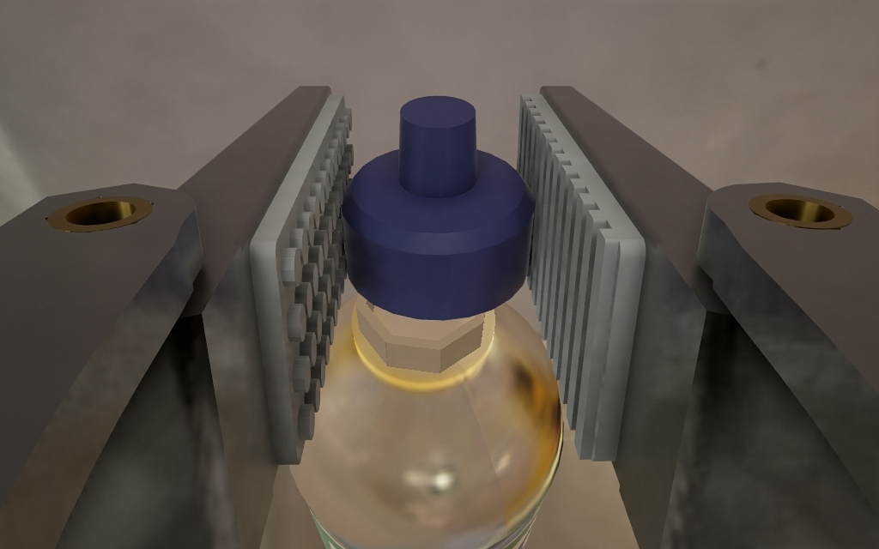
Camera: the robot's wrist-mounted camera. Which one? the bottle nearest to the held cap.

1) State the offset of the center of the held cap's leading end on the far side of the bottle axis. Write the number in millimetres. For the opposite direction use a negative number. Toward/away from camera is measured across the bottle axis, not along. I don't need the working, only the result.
0.2
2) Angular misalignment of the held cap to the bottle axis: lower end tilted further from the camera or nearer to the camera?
Nearer
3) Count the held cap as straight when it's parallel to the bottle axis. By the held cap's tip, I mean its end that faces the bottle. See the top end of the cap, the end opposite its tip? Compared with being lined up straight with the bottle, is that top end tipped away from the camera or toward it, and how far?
Away from the camera, 16 degrees.
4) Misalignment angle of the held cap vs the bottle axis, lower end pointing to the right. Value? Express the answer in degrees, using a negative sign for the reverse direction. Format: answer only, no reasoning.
0
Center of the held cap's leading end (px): [437, 260]
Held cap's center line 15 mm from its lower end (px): [437, 163]
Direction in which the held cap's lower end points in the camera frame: [0.00, 0.79, 0.61]
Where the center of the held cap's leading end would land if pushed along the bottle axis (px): [437, 290]
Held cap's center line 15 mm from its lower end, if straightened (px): [438, 184]
